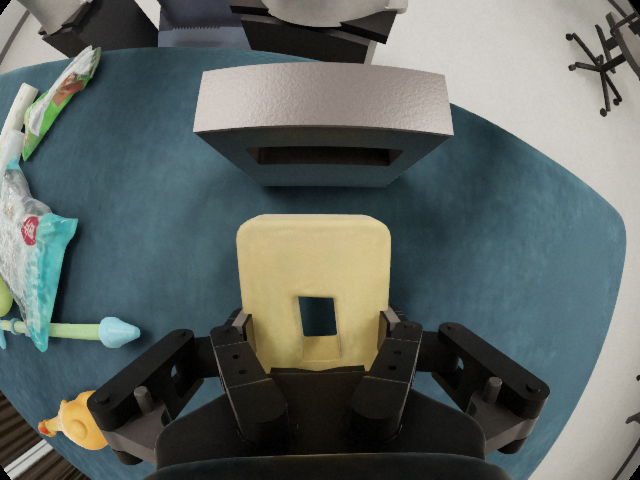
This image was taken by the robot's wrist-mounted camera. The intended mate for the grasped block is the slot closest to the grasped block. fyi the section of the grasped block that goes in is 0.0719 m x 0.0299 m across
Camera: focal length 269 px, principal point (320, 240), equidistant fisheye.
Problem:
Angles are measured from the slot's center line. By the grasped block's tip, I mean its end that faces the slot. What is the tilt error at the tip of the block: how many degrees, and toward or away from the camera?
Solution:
9° toward the camera
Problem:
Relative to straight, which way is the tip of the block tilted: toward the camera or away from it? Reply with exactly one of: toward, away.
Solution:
toward
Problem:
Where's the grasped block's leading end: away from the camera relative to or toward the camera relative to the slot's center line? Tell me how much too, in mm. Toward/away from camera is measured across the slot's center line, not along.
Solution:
Away, 3 mm
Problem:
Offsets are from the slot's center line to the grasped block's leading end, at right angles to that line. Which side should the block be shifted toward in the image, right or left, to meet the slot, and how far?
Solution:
Right, 5 mm
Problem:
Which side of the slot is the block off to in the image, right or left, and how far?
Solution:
Left, 5 mm
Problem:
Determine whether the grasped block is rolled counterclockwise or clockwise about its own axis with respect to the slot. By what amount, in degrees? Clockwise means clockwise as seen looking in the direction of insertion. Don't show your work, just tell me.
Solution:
Clockwise, 2 deg
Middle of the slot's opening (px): (324, 156)
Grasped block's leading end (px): (313, 216)
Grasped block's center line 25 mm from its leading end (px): (313, 265)
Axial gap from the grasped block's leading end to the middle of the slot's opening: 30 mm
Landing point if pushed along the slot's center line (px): (314, 157)
